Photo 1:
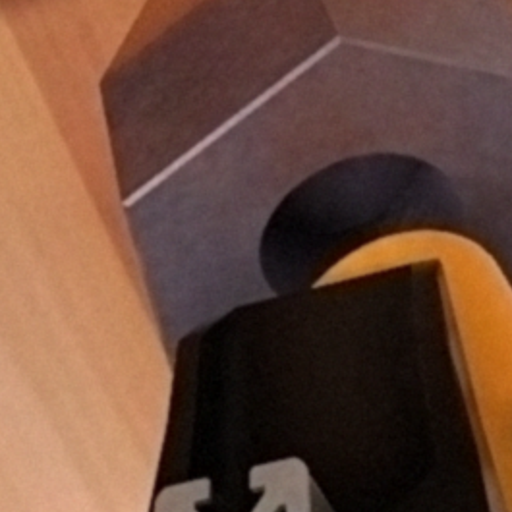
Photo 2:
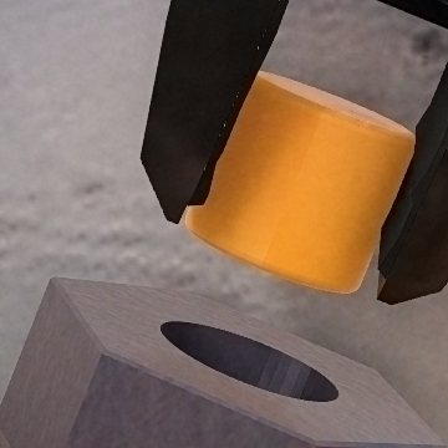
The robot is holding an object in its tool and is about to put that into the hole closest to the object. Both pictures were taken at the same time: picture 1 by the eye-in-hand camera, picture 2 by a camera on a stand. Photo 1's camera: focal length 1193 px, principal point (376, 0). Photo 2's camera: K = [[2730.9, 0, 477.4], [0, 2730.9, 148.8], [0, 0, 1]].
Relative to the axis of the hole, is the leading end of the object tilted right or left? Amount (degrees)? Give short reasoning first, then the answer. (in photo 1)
Leading end at (396, 311)
10 mm back along its center line: (428, 378)
If it were straight, that would be at (424, 380)
The difference has a component of 4.4 px right
At about 9.15 px/mm, that's 4.4 / 9.15 = 0.5 mm
Its back end leans asin(0.5 / 10) = 3° that way, so its leading end points left
Answer: left, 3°
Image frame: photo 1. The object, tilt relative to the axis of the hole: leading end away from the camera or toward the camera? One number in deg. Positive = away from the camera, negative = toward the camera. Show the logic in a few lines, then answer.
If it were straight, the object would be seen about 52° from end-on
It's seen about 52° from end-on
Its back end leans 52 - 52 = 0°
Answer: 0
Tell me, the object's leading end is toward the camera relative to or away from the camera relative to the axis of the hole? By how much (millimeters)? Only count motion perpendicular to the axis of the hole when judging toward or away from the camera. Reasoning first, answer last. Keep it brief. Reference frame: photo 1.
Photo 1: leading end at (396, 311), hole at (364, 235)
Photo 2: leading end at (269, 259), hole at (250, 360)
Let g be the gap along the axis, d the offset away from photo 1's camera, and s the offset to the right in photo 1
s ≈ 0.1 mm
In photo 1 it looks 9.4 mm out along the axis: 0.75 g + 0.67 d = 9.4
In photo 2 it looks -2.8 mm across the axis (right is positive): 1.0 d - 0.06 s = -2.8
Solving: g = 15.0 mm, d = -2.8 mm
Answer: toward, 2.8 mm
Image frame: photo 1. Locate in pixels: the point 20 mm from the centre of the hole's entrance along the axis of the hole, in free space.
(415, 358)
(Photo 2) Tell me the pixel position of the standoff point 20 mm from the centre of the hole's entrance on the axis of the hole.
(300, 236)
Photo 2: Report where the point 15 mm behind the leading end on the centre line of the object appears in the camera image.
(307, 165)
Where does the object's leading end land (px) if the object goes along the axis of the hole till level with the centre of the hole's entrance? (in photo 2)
(231, 353)
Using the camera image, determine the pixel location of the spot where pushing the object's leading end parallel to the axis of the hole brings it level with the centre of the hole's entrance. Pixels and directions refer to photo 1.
(359, 221)
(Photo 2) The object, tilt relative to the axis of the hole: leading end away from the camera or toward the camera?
toward
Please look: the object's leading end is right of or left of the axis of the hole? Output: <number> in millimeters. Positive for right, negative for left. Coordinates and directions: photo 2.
-2.8
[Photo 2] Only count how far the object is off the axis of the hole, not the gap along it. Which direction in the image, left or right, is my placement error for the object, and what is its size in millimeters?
Left, 2.8 mm
